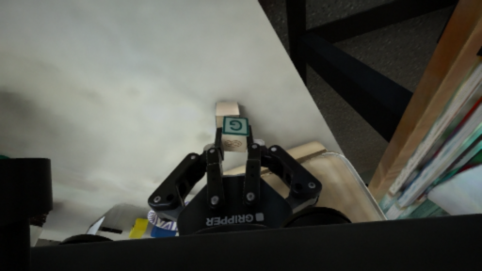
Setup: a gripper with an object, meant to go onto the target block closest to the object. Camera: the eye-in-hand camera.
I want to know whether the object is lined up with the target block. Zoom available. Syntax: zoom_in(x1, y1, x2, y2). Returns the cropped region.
zoom_in(190, 80, 290, 180)
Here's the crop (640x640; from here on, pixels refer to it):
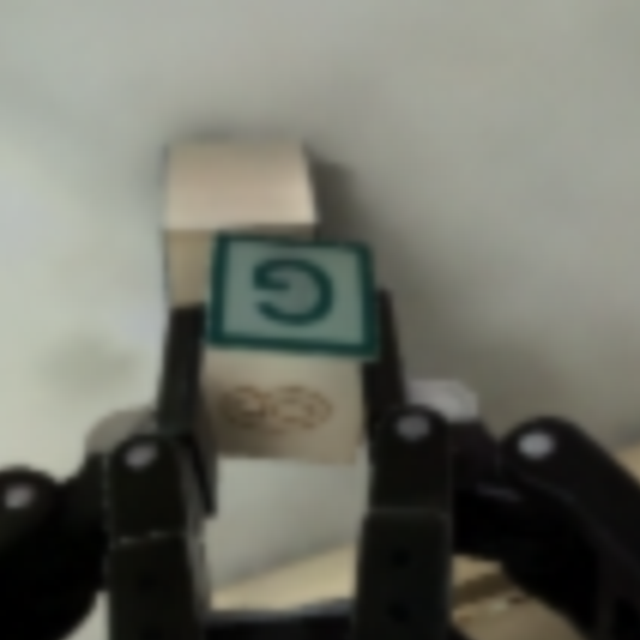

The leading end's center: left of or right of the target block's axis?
right

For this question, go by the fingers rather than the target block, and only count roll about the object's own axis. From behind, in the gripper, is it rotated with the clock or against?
with

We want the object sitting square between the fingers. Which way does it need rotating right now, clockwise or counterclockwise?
It needs rotating counterclockwise, by 11.9°.

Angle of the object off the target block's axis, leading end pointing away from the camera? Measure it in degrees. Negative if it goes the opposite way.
-2.8

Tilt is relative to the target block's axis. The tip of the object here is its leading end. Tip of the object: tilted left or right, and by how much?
Right by 4.5°

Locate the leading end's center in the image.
(285, 294)

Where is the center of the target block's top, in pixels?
(241, 287)

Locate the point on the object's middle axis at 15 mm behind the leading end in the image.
(285, 349)

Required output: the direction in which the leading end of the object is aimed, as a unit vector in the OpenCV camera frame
[-0.02, -0.72, 0.69]

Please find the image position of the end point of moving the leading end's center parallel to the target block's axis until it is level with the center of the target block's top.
(284, 284)

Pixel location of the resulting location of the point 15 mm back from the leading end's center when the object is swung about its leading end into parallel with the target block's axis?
(291, 346)

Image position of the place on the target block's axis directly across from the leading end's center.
(241, 297)
